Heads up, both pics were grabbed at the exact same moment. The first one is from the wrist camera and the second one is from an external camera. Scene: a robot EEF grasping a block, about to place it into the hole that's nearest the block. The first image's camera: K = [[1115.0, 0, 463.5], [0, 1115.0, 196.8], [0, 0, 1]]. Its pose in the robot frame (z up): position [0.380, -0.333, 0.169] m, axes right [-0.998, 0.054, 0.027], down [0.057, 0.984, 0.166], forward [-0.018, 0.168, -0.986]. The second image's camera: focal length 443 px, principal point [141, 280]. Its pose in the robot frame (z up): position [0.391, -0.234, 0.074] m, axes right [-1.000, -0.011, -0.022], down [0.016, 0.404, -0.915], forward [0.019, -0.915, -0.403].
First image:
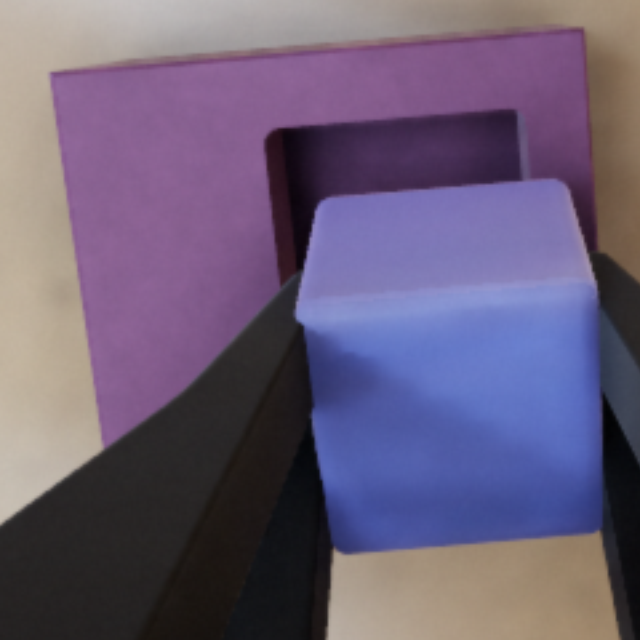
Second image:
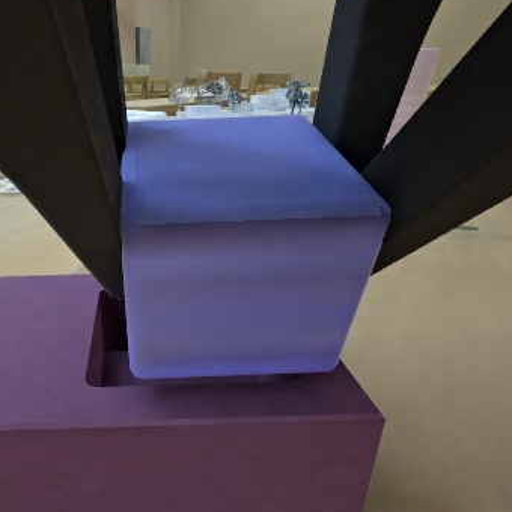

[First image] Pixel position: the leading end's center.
[451, 299]

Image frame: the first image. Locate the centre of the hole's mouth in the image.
[406, 253]

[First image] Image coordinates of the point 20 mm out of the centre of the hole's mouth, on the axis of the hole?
[401, 294]

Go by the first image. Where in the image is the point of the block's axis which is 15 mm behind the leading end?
[455, 368]

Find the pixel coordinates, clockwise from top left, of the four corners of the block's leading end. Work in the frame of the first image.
[316, 193], [566, 173], [575, 395], [347, 413]

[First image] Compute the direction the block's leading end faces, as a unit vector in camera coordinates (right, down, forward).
[-0.03, -0.41, 0.91]

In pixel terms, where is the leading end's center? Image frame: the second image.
[217, 307]

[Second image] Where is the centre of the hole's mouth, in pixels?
[182, 326]

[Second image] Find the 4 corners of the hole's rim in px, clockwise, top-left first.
[99, 289], [249, 284], [304, 381], [83, 387]

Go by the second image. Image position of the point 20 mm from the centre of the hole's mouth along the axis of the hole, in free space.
[184, 217]

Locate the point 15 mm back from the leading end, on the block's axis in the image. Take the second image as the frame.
[225, 228]

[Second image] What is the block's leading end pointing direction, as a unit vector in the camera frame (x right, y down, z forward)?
[0.03, 0.78, 0.62]

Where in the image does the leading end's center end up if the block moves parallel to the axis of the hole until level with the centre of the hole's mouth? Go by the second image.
[215, 339]

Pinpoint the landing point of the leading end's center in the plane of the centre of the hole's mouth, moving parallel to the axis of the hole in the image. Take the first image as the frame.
[450, 286]

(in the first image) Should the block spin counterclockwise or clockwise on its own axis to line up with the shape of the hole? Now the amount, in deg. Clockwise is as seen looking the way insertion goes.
0°

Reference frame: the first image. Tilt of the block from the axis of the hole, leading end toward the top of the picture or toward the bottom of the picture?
up

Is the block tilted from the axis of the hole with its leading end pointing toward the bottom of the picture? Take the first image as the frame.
no

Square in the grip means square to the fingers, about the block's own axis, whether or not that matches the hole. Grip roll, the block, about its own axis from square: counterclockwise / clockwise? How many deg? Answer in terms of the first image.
1° counterclockwise

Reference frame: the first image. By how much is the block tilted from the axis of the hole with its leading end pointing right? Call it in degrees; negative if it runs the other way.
0

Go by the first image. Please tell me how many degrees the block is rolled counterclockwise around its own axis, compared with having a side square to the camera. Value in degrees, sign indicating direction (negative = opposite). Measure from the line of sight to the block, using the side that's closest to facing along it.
2

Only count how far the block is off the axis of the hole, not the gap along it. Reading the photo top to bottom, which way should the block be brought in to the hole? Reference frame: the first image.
Toward the top

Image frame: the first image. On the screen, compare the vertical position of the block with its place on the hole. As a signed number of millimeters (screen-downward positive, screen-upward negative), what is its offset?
+4.2 mm

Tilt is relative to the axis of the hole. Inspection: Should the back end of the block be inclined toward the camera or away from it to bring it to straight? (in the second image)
The back end should be inclined 15° away from the camera.

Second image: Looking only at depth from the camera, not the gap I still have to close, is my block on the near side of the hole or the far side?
It's on the near side.

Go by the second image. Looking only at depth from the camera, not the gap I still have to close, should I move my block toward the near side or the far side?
Toward the far side.
